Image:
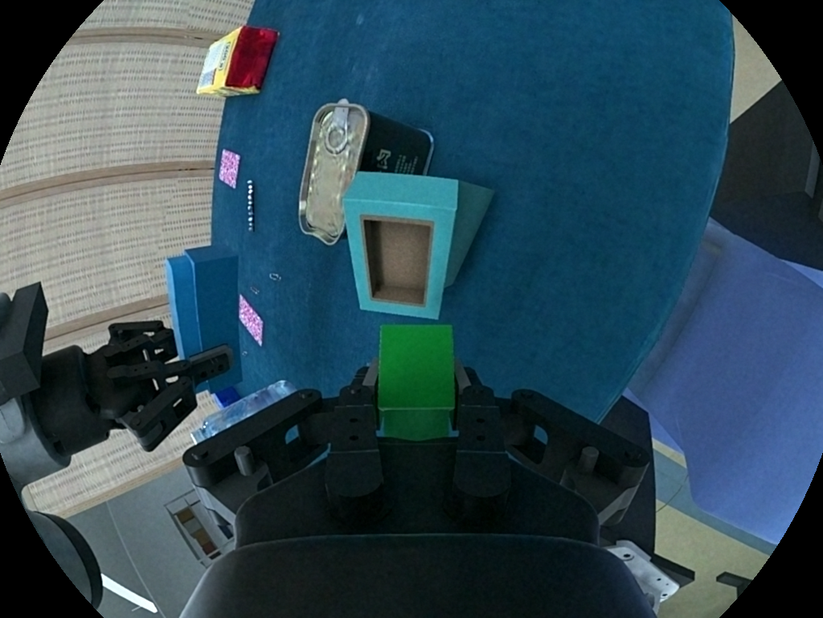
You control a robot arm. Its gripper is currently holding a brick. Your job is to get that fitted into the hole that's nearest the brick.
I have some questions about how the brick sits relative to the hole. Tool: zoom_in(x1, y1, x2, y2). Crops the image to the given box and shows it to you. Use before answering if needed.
zoom_in(250, 120, 630, 500)
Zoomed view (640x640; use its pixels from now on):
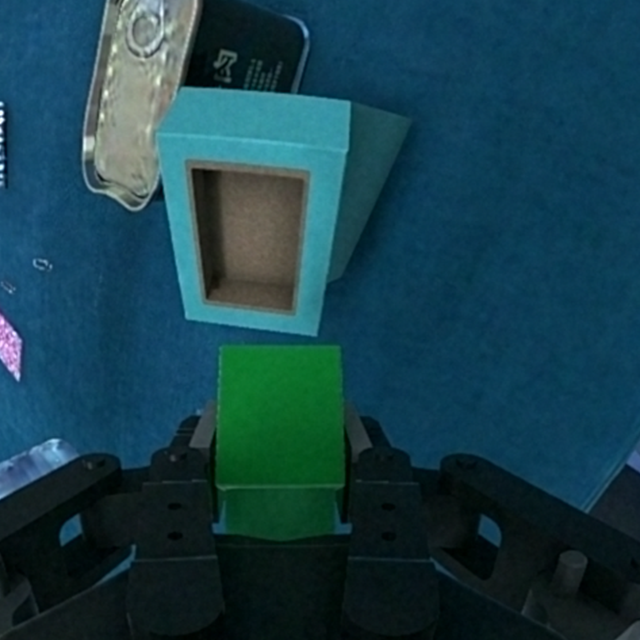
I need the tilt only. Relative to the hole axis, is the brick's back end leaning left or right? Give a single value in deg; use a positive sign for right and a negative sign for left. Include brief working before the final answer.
Leading end at [279, 378]
30 mm back along its center line: [279, 474]
If it were straight, that would be at [265, 469]
The difference has a component of 16.3 px right
At about 3.44 px/mm, that's 16.3 / 3.44 = 4.7 mm
Its back end leans asin(4.7 / 30) = 9° that way, so its leading end points left
So: 9
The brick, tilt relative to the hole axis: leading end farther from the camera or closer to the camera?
Closer
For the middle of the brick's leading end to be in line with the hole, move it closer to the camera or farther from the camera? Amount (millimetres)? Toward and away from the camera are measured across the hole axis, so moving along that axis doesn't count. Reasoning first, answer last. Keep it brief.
Leading end at [279, 378], hole at [247, 247]
Gap along the axis ≈ 42.7 mm
Pushed straight in, it lands at [295, 274]
Its miss has a component of 17.6 px farther from the camera
Scale that way ≈ 1.9 px/mm
Offset = 17.6 / 1.9 = 9.3 mm
So: Closer, 9.3 mm
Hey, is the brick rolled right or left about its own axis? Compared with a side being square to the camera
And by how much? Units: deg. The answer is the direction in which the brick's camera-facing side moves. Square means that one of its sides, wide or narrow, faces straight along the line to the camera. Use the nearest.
0 deg
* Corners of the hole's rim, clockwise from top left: [190, 167], [304, 178], [291, 310], [205, 299]
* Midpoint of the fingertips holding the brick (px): [279, 438]
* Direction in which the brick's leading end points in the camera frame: [0.01, -0.92, 0.38]
